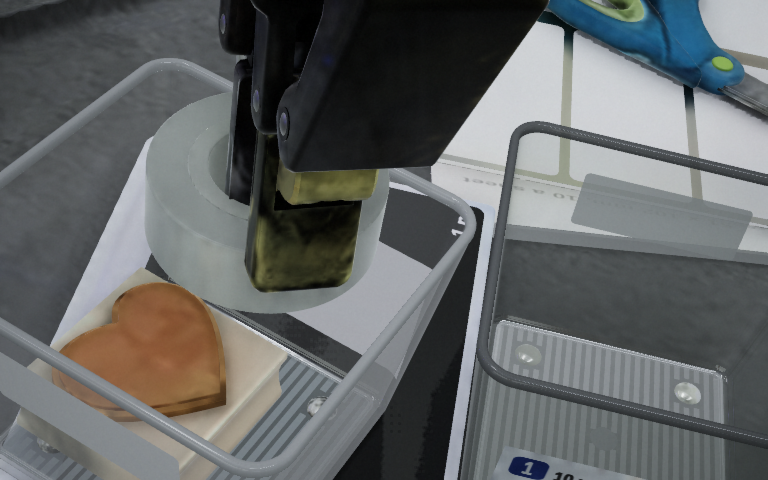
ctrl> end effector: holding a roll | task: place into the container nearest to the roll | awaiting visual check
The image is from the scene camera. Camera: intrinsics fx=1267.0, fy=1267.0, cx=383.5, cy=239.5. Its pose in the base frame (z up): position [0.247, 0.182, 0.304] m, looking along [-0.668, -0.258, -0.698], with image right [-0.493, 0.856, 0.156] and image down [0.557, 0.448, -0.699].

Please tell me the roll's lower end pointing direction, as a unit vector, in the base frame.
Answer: [-0.01, 0.00, -1.00]

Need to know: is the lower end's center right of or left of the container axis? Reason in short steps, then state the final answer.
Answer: Lower end at (262, 226), container at (208, 232)
Gap along the axis ≈ 2.7 mm
Pushed straight in, it lands at (261, 234)
Its miss has a component of 53.0 px right
Scale that way ≈ 4.33 px/mm
Offset = 53.0 / 4.33 = 12.2 mm
Answer: Right

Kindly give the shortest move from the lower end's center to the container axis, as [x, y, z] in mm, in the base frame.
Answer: [7.3, -9.9, 0.0]

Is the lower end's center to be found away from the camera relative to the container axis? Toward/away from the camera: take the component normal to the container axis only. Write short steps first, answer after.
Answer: Lower end at (262, 226), container at (208, 232)
Gap along the axis ≈ 2.7 mm
Pushed straight in, it lands at (261, 234)
Its miss has a component of 3.8 px away from the camera
Scale that way ≈ 3.05 px/mm
Offset = 3.8 / 3.05 = 1.2 mm
Answer: Yes

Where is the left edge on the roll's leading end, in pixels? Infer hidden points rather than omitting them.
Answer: (145, 214)

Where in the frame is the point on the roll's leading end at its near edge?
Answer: (255, 314)

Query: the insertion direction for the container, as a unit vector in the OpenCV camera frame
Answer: [-0.16, 0.70, 0.70]

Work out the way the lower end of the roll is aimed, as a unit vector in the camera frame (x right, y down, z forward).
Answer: [-0.15, 0.70, 0.70]
